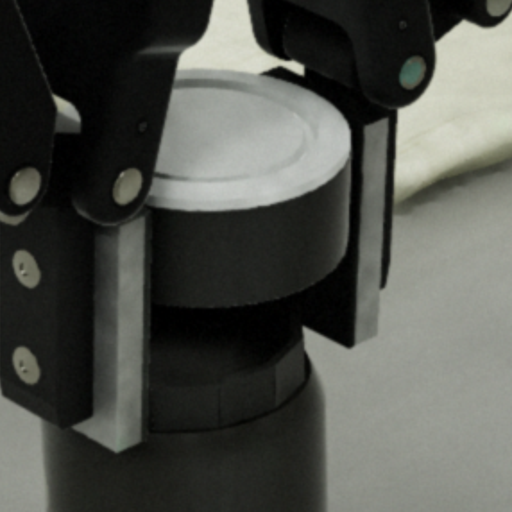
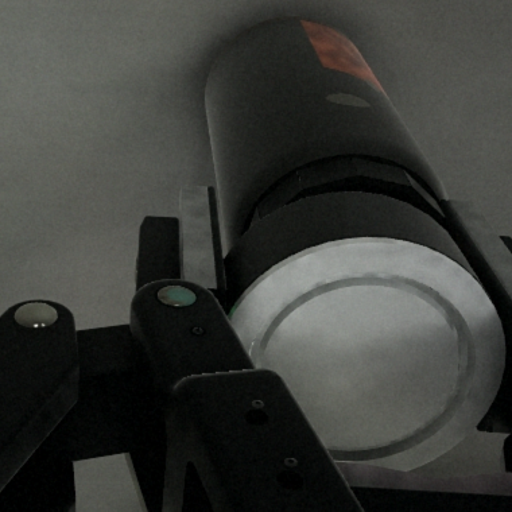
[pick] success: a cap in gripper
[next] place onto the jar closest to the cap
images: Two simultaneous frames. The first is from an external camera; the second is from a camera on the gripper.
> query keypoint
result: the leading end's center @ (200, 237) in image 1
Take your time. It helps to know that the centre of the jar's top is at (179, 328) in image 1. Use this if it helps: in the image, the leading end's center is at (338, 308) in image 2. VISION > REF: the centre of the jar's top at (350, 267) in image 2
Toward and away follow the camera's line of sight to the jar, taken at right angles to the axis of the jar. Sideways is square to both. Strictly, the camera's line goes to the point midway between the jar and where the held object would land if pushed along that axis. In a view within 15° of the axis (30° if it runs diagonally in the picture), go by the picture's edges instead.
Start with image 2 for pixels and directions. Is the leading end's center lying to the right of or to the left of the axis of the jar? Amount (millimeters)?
Left, 4 mm

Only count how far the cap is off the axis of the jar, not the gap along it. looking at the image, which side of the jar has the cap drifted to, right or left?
left

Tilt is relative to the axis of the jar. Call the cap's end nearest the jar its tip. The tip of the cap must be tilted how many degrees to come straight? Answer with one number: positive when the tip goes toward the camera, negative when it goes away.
+3°

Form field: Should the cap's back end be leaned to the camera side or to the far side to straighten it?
The back end should be leaned 3° to the far side.

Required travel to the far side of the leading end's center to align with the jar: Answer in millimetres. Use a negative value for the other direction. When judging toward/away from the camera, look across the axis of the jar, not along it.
2

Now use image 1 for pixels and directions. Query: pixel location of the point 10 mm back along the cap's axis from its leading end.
(201, 174)

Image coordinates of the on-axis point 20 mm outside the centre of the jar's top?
(173, 201)

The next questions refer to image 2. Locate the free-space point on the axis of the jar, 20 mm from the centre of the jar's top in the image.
(376, 338)

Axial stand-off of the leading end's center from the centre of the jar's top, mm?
13 mm

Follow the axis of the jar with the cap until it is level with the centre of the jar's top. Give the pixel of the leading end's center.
(324, 265)

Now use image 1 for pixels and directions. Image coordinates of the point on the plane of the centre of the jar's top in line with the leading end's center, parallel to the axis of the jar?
(203, 318)

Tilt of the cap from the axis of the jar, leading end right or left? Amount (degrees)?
Left, 3°
